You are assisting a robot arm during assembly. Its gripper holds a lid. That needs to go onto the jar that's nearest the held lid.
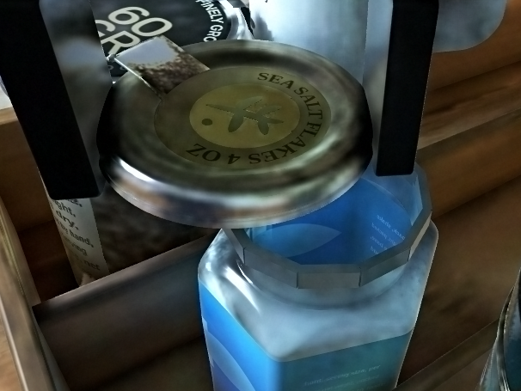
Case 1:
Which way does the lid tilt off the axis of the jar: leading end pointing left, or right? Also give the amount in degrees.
Left, 0.5 deg
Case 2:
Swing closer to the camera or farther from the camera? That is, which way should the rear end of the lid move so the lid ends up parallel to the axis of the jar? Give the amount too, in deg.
Closer, 0.7 deg
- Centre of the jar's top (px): [329, 188]
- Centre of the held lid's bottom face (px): [245, 131]
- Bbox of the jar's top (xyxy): [219, 123, 431, 273]
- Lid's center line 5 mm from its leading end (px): [243, 110]
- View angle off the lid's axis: 50.6 deg
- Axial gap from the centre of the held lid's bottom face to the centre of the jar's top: 13.1 mm
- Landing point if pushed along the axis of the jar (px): [248, 180]
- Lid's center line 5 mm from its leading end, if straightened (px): [243, 110]
